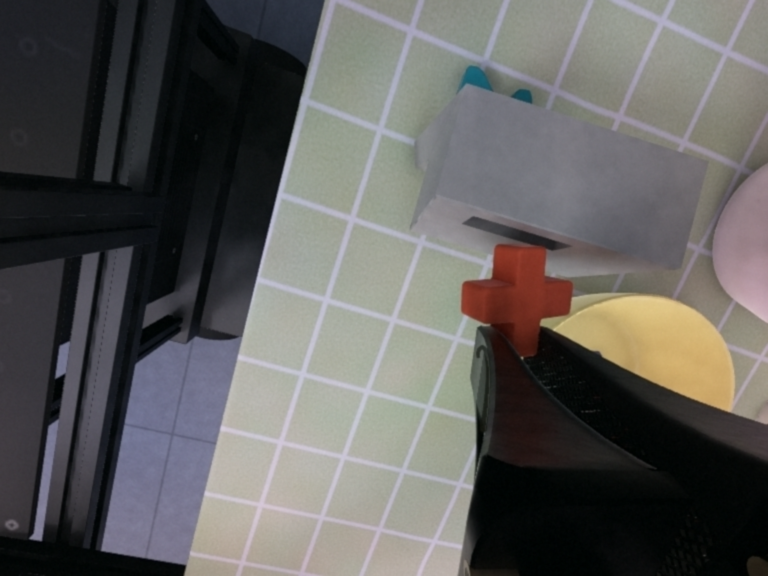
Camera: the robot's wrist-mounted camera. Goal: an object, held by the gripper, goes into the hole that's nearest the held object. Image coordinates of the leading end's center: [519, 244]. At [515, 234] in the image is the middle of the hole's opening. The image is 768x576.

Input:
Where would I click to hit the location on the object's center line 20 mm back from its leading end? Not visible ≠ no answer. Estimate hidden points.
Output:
[515, 310]

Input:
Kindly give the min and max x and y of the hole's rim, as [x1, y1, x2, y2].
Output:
[461, 215, 574, 251]

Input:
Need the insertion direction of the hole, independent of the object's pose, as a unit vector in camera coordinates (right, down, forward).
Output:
[0.27, -0.96, 0.03]

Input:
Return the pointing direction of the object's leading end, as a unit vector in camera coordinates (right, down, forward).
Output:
[-0.01, -0.98, -0.21]

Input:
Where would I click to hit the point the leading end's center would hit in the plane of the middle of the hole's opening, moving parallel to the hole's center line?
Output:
[523, 232]

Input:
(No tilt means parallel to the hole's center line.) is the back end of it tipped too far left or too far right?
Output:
right

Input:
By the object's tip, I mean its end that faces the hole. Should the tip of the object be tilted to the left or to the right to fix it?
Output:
The tip should be tilted to the right.

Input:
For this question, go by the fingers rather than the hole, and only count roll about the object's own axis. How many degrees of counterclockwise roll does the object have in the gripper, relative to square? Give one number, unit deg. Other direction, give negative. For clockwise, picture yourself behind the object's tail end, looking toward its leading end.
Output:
-19

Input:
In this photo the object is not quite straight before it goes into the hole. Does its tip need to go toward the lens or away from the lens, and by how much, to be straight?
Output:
Away from the lens, 18°

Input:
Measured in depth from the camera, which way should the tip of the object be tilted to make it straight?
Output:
Away from the camera

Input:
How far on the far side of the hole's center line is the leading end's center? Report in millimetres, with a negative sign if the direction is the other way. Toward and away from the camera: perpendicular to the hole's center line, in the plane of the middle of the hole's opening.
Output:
-5

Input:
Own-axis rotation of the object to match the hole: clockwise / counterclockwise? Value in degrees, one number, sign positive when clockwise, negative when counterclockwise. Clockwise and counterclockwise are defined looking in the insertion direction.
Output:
-18

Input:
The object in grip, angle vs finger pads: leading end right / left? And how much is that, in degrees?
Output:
1 degree left

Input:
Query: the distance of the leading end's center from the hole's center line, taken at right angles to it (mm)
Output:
5
